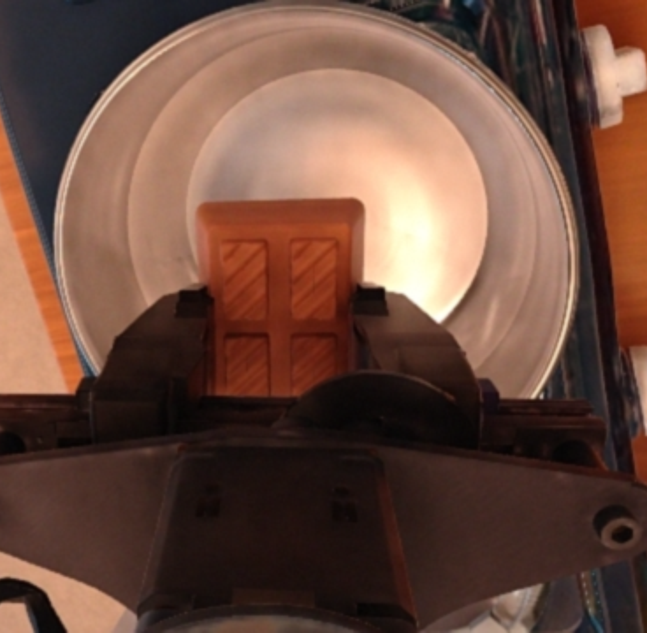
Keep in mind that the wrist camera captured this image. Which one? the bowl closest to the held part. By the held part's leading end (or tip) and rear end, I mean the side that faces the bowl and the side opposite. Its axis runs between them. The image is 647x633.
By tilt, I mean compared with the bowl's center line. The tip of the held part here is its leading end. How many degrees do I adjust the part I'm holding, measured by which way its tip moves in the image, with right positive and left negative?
13°
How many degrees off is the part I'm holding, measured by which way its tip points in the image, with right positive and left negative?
-13°
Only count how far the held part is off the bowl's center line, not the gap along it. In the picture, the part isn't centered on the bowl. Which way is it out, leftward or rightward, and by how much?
Rightward, 0.9 mm
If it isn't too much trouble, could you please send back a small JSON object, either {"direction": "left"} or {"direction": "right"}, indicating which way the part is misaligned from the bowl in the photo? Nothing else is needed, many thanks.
{"direction": "right"}
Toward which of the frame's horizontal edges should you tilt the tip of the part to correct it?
Toward the bottom edge
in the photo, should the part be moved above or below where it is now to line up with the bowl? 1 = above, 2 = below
1
